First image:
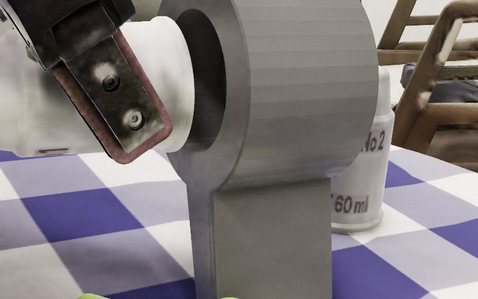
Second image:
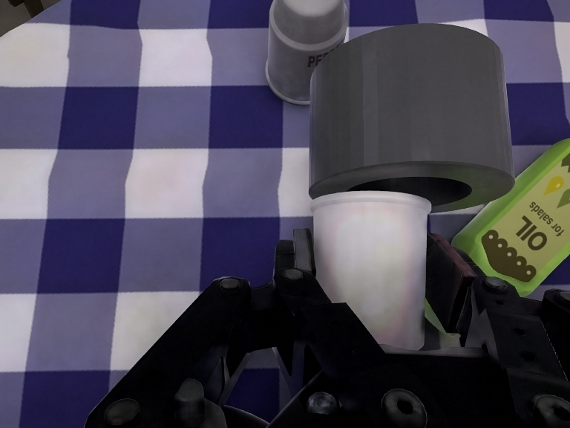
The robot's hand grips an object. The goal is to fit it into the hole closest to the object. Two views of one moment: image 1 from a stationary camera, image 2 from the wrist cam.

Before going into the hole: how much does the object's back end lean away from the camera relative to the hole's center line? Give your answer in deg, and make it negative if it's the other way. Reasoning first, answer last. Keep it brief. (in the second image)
If it were straight, the object would be seen about 76° from end-on
It's seen about 77° from end-on
Its back end leans 77 - 76 = 1° farther from the camera, so its leading end points closer to the camera
Answer: 1
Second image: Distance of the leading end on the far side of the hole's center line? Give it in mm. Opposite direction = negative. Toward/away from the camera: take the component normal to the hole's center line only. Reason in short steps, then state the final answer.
The second image: leading end at (368, 205), hole at (405, 195)
The first image: leading end at (167, 84), hole at (192, 81)
Let g be the gap along the axis, d the offset away from the second image's camera, and s the offset to the right in the second image
s ≈ -13.6 mm
In the second image it looks 3.2 mm out along the axis: 0.97 g + 0.25 d + 0.01 s = 3.2
In the first image it looks 0.8 mm across the axis (down is positive): 1.0 d + 0.04 s = 0.8
Solving: g = 3.1 mm, d = 1.3 mm
Answer: 1.3
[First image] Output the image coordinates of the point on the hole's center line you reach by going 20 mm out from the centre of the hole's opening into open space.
(134, 83)
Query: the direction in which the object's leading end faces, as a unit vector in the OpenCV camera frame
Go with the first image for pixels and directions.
[0.88, -0.10, 0.46]
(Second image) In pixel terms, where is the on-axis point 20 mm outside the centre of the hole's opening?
(407, 247)
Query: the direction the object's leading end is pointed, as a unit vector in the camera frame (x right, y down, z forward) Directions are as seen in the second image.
[0.05, -0.98, 0.19]
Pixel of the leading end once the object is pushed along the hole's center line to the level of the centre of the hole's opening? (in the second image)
(368, 197)
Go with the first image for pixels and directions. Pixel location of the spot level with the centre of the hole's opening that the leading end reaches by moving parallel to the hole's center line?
(175, 84)
